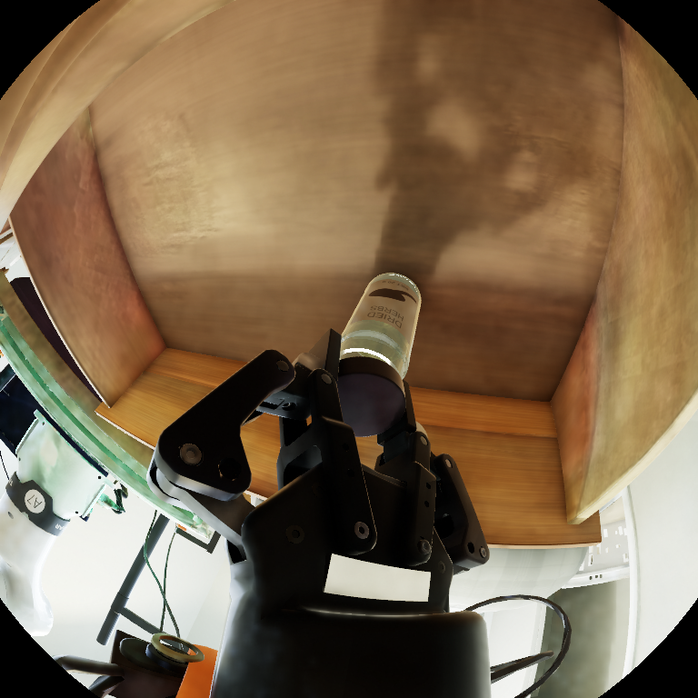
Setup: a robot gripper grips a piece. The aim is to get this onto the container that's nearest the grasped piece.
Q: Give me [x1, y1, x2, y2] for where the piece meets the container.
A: [290, 290, 460, 460]
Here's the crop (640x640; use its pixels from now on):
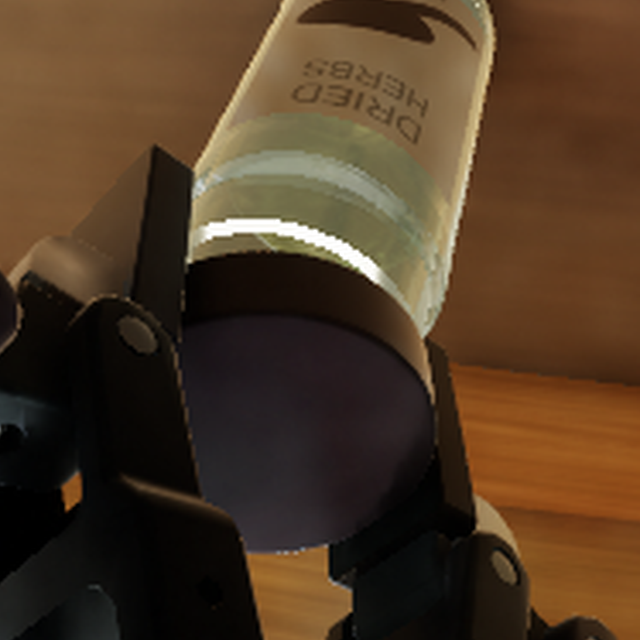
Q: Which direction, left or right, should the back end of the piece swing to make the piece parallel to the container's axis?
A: left
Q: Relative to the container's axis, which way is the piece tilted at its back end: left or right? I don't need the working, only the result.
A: right
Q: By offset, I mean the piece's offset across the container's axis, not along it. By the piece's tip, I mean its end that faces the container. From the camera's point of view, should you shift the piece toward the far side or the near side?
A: The near side
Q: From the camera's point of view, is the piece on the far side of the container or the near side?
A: The far side
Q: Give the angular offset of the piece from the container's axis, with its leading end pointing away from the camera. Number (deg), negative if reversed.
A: 9
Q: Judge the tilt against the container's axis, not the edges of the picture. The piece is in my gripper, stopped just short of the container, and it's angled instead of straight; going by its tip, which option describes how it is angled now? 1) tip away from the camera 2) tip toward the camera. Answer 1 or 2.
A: 1
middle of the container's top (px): (280, 330)
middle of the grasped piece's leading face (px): (263, 382)
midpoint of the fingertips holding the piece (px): (262, 285)
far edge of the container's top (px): (250, 412)
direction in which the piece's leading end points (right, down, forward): [0.03, -0.57, 0.82]
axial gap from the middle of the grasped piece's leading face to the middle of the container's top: 8.7 mm
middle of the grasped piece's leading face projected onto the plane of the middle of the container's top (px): (279, 337)
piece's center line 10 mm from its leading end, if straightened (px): (242, 439)
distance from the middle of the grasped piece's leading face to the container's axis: 1.5 mm
